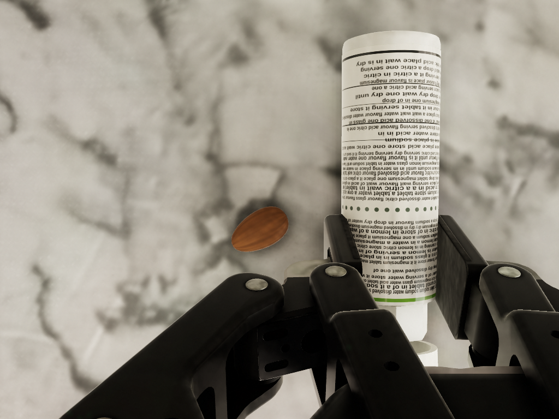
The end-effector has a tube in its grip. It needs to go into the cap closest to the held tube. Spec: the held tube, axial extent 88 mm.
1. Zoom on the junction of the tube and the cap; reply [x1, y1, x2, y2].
[220, 89, 550, 419]
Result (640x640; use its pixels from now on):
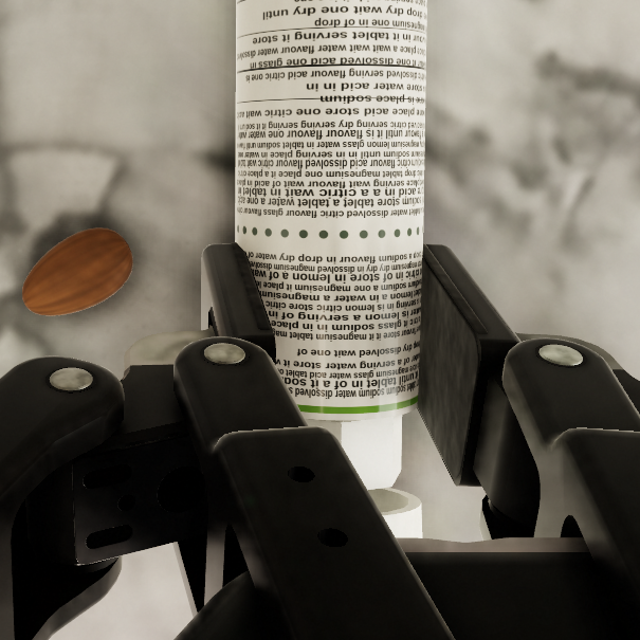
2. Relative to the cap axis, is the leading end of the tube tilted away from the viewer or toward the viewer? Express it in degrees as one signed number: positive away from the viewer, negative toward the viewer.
7
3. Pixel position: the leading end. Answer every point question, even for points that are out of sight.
(325,470)
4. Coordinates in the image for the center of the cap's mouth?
(327,497)
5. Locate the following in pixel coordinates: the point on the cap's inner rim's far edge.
(327,482)
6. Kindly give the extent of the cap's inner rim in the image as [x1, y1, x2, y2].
[249, 482, 408, 514]
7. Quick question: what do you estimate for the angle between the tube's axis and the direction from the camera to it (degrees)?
73°
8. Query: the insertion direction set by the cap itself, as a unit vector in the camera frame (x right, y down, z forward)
[0.00, 1.00, -0.04]
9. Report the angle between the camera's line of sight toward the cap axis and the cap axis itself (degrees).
79°
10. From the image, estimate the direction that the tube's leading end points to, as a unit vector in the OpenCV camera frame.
[0.00, 1.00, 0.07]
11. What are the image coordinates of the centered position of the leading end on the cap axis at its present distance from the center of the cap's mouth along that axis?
(327,470)
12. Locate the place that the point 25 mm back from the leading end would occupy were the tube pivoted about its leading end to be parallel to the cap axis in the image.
(324,313)
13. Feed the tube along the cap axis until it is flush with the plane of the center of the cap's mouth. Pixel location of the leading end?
(326,497)
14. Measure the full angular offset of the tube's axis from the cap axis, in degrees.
7°
